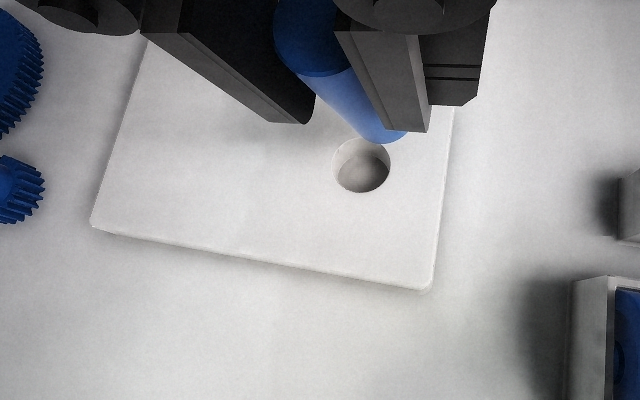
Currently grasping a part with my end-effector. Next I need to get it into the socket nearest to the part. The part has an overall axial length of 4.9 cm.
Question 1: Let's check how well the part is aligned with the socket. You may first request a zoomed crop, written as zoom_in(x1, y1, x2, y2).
zoom_in(230, 0, 490, 260)
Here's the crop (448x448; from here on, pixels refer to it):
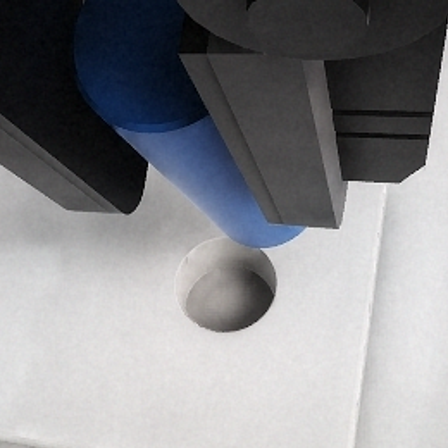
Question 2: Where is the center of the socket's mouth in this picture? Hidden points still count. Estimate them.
[225, 283]
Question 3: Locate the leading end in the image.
[264, 193]
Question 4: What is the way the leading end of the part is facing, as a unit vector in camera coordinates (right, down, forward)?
[0.31, 0.07, 0.95]
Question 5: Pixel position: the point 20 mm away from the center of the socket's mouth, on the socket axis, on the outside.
[216, 234]
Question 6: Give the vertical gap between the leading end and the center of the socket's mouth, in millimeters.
19.6
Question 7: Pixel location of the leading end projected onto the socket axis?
[216, 236]
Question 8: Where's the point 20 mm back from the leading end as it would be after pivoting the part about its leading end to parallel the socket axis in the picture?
[262, 114]
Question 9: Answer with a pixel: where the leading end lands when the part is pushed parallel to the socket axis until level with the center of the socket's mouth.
[266, 247]
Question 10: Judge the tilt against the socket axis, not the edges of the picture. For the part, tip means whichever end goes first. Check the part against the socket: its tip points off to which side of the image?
Right
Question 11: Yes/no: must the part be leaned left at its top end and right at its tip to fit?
no
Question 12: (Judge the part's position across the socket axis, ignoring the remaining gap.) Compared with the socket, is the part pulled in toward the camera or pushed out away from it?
Pushed out
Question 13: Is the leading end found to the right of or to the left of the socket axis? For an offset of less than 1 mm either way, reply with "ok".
right
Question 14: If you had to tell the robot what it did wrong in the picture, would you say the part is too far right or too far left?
I'd say it's too far right.
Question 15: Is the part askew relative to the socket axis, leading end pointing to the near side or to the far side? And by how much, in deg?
11° to the far side
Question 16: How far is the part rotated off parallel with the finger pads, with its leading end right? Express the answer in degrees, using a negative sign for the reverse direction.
0
